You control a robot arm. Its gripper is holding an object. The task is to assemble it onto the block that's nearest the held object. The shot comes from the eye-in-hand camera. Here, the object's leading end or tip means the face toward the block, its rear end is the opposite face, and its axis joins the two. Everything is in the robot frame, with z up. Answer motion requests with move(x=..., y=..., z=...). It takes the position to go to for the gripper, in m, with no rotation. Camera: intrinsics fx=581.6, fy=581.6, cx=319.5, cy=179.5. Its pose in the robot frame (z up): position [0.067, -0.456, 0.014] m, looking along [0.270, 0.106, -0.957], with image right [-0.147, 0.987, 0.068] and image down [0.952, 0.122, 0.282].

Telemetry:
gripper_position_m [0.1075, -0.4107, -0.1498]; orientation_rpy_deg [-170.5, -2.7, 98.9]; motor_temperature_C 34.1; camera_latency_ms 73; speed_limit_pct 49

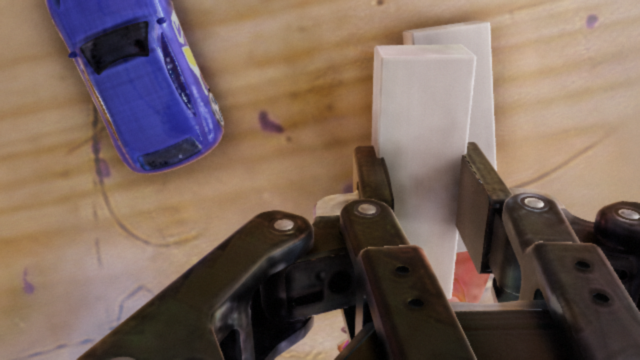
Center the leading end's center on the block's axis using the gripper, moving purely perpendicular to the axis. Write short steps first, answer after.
Now at [0.1075, -0.4107, -0.1498]
Move by [-0.0066, 0.0176, 0.0000]
x: 0.1075 - 0.0066 = 0.1009
y: -0.4107 + 0.0176 = -0.3931
z: -0.1498 + 0.0000 = -0.1498
Answer: move(x=0.1009, y=-0.3931, z=-0.1498)
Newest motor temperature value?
34.1 C
